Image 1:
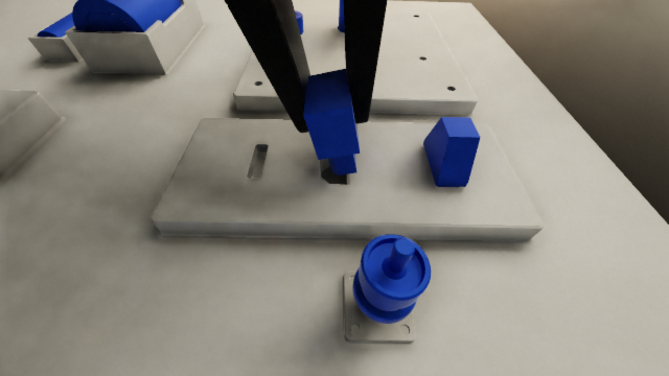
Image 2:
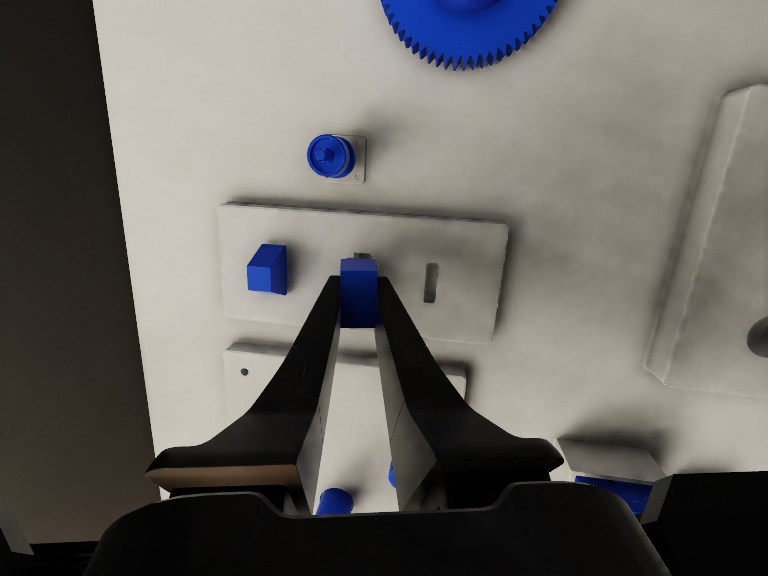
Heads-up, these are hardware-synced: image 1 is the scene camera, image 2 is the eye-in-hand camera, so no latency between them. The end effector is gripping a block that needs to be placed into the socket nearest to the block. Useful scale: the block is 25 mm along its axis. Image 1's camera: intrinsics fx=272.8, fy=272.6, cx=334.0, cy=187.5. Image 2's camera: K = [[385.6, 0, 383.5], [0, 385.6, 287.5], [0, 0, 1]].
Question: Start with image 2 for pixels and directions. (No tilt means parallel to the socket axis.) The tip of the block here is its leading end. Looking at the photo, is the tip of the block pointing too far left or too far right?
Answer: It's pointing too far left.
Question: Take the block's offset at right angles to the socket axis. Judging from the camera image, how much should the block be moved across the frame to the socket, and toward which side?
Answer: 3.0 mm toward the right
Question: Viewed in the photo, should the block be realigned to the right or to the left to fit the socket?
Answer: Right
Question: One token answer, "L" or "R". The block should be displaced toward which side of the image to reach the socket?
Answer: R
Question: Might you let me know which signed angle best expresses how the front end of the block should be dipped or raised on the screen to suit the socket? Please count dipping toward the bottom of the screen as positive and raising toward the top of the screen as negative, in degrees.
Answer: +3°
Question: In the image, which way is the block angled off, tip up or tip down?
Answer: Tip up
